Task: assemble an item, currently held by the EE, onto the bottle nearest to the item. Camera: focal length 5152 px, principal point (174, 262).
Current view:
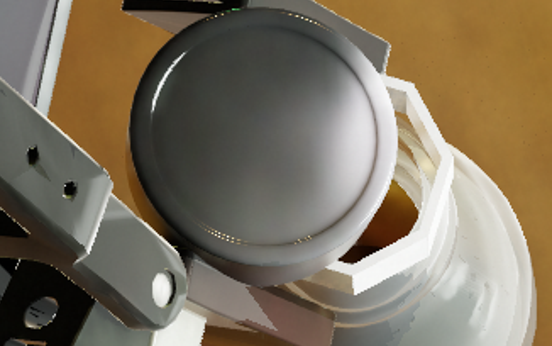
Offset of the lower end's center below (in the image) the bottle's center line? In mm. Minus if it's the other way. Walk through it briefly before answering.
Lower end at (254, 160), bottle at (341, 166)
Gap along the axis ≈ 6.7 mm
Pushed straight on, it lands at (255, 170)
Its miss has a component of 3.0 px toward the bottom of the picture
Scale that way ≈ 7.13 px/mm
Offset = 3.0 / 7.13 = 0.4 mm
Answer: 0.4
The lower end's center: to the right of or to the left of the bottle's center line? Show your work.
Lower end at (254, 160), bottle at (341, 166)
Gap along the axis ≈ 6.7 mm
Pushed straight on, it lands at (255, 170)
Its miss has a component of 85.9 px to the left
Scale that way ≈ 7.29 px/mm
Offset = 85.9 / 7.29 = 11.8 mm
Answer: left
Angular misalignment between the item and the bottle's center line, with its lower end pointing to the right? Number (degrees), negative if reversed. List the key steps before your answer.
Lower end at (254, 160)
10 mm back along its center line: (260, 145)
If it were straight, that would be at (251, 144)
The difference has a component of 9.2 px to the right
At about 7.45 px/mm, that's 9.2 / 7.45 = 1.2 mm
Its top leans asin(1.2 / 10) = 7° that way, so its lower end points to the left
Answer: -7
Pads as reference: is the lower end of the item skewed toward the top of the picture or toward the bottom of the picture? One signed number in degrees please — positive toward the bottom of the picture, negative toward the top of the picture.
1
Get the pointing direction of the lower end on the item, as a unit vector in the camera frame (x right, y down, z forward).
[-0.07, 0.17, 0.98]
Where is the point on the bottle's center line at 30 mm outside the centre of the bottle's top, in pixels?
(337, 117)
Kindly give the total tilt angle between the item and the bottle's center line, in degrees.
7
